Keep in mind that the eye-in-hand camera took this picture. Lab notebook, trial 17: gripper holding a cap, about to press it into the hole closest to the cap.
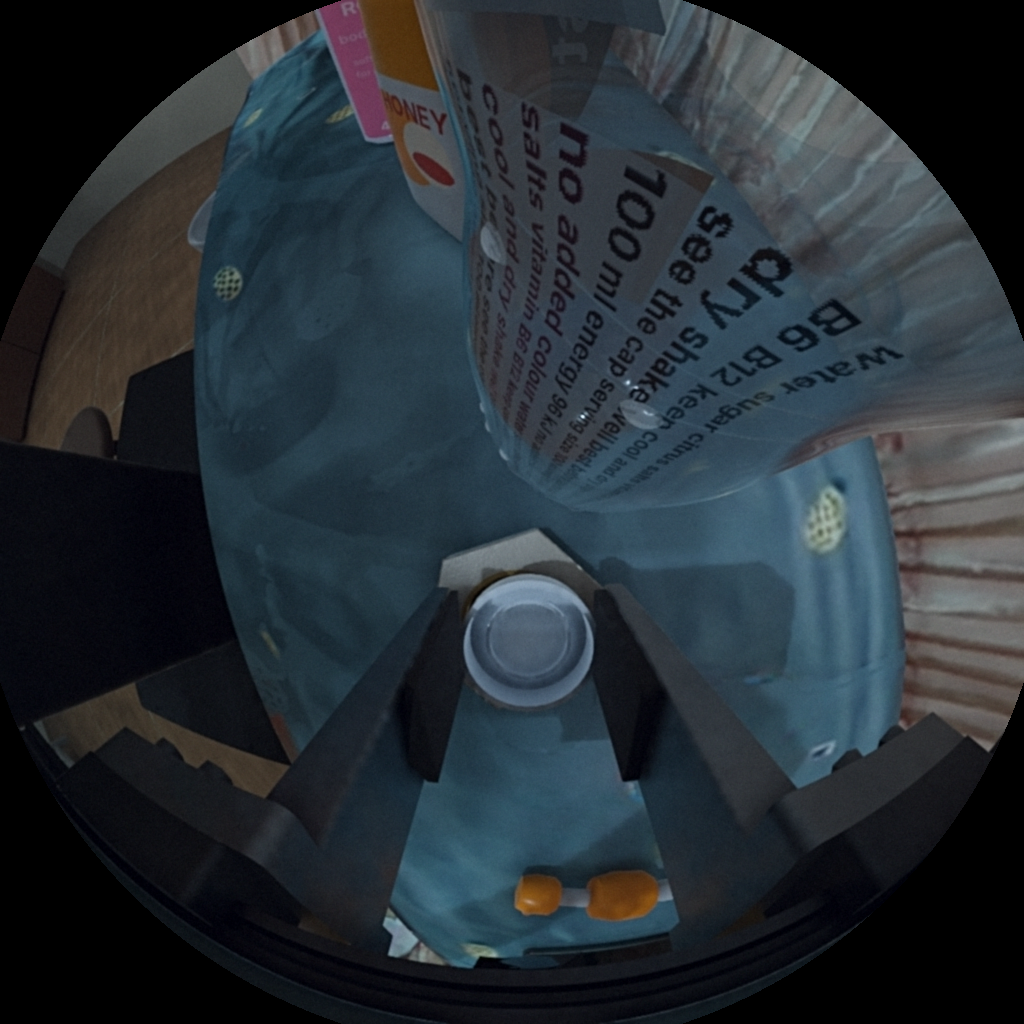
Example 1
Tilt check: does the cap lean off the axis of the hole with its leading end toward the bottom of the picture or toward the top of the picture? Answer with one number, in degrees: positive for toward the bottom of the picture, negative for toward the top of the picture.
+0.5

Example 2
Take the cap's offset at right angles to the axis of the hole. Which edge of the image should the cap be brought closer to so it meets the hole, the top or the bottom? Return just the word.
bottom

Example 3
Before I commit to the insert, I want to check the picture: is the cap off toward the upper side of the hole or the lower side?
It's off toward the upper side in the picture.

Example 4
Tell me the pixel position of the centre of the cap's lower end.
(528, 635)

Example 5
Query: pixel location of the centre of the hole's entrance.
(516, 625)

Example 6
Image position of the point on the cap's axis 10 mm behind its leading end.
(528, 647)

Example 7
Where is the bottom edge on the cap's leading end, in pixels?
(527, 691)

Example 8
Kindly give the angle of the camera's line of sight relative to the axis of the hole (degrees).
16.0 deg

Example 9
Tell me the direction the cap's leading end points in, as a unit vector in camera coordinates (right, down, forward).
[0.03, 0.04, 1.00]

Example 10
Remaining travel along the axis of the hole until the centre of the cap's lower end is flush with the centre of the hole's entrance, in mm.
29.7 mm

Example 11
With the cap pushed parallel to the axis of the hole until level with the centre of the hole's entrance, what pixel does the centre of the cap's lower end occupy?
(525, 610)

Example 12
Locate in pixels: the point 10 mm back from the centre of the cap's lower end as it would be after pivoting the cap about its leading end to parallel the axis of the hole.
(529, 647)
